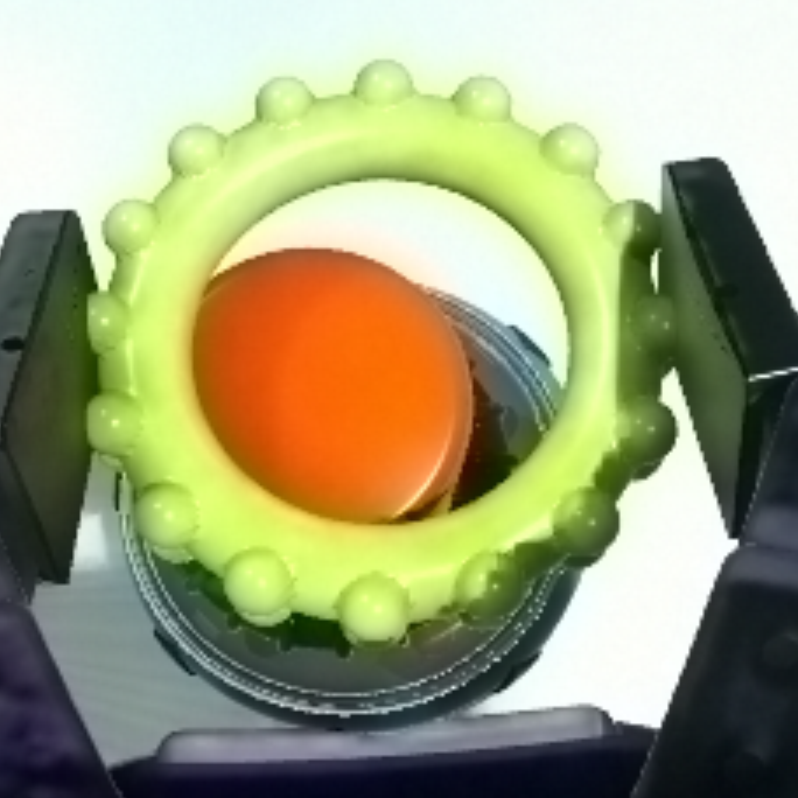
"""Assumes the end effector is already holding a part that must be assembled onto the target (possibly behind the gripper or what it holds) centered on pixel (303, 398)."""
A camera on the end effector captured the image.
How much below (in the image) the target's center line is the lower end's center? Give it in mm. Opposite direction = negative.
-2.9
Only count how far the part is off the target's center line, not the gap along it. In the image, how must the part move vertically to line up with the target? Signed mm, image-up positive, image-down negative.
-2.9 mm
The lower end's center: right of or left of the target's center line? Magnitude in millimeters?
9.6 mm right
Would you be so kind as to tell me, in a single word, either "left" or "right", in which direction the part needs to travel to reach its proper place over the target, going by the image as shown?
left
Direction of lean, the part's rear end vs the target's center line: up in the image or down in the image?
Up
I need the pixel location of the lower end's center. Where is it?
(382, 364)
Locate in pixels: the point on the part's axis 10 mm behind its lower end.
(378, 337)
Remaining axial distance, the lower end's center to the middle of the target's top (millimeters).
Can't tell exactly from nearly end-on: probably 0 to 8 mm. A look from the side would help.
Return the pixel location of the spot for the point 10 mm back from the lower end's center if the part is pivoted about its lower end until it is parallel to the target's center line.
(378, 345)
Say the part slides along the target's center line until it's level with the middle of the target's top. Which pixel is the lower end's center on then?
(383, 373)
